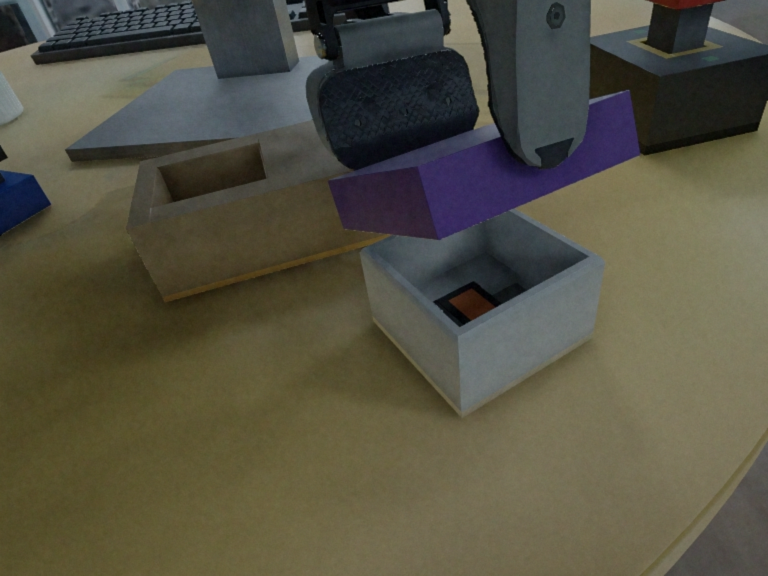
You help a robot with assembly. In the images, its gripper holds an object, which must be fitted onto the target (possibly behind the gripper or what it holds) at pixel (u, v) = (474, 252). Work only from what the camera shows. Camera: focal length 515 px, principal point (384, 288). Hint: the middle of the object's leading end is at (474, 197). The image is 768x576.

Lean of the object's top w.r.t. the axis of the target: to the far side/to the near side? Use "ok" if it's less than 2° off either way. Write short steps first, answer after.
If it were straight, the object would be seen about 60° from end-on
It's seen about 81° from end-on
Its top leans 81 - 60 = 21° to the far side, so its bottom points to the near side
So: Far side
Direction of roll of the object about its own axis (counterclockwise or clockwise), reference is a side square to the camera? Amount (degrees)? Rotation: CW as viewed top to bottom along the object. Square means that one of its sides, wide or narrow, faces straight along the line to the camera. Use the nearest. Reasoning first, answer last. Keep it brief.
Across its bottom, its midline runs from (381, 234) to (555, 164)
Square to the camera, that would run from (373, 226) to (584, 165)
So it's rolled about 32° counterclockwise
So: Counterclockwise, 32°
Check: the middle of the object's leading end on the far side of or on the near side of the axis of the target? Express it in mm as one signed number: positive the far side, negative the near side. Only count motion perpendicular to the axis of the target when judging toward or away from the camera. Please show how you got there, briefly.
Bottom at (474, 197), target at (474, 252)
Gap along the axis ≈ 21.2 mm
Pushed straight on, it lands at (475, 252)
Its miss has a component of 0.3 px to the near side
Scale that way ≈ 1.77 px/mm
Offset = 0.3 / 1.77 = 0.2 mm
So: -0.2
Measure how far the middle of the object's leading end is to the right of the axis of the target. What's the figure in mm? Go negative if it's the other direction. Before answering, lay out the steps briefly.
Bottom at (474, 197), target at (474, 252)
Gap along the axis ≈ 21.2 mm
Pushed straight on, it lands at (475, 252)
Its miss has a component of 1.5 px right
Scale that way ≈ 3.04 px/mm
Offset = 1.5 / 3.04 = 0.5 mm
So: 0.5
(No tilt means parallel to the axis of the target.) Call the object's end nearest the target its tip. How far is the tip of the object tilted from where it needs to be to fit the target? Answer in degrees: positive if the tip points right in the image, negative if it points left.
+13°
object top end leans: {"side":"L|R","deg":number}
{"side":"L","deg":13}
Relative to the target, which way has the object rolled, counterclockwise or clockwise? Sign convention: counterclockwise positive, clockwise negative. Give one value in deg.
-1
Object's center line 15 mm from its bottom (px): (461, 148)
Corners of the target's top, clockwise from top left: (359, 248), (486, 190), (605, 257), (457, 339)
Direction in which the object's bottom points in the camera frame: [0.30, 0.91, 0.28]
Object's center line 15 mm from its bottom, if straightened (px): (473, 151)
